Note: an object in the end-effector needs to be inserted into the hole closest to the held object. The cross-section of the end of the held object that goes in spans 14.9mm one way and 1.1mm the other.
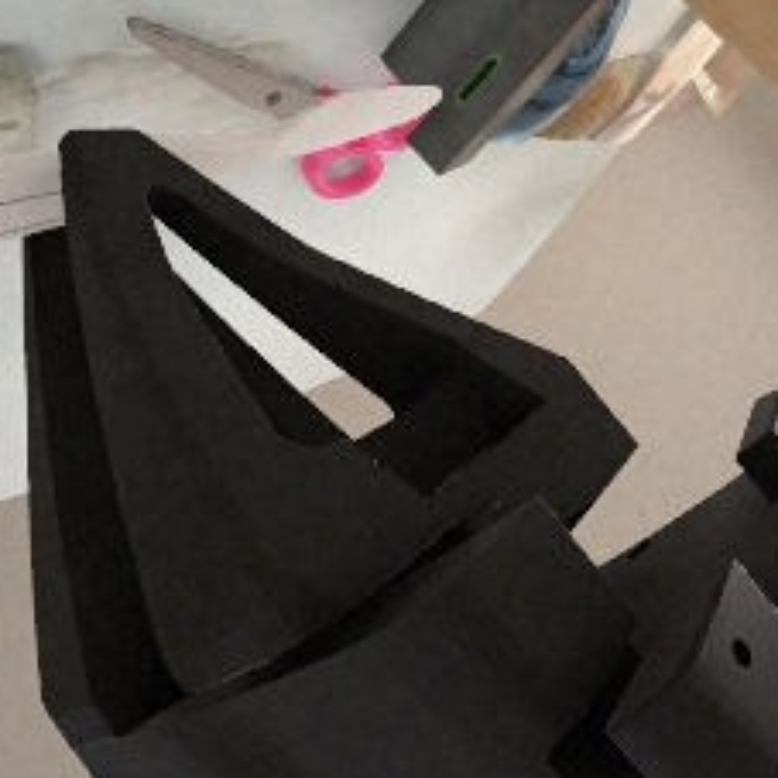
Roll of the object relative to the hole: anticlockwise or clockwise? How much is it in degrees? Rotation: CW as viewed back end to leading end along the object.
1 degree anticlockwise
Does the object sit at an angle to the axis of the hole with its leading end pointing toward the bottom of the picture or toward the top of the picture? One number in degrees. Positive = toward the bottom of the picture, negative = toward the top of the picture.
1
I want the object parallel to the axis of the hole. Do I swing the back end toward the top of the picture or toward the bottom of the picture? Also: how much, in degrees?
1 degree down
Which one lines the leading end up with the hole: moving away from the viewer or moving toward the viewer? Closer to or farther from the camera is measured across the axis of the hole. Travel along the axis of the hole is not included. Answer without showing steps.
Toward
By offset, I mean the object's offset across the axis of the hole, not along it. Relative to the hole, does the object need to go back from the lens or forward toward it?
Forward toward the lens, 10.0 mm.
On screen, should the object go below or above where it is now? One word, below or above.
above
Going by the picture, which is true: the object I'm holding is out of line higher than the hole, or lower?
lower
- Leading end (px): [437, 100]
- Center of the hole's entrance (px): [477, 80]
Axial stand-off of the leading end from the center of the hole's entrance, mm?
Can't tell exactly from this far: roughly 0 to 22 mm. A closer look would settle it.
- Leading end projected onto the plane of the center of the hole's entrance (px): [450, 97]
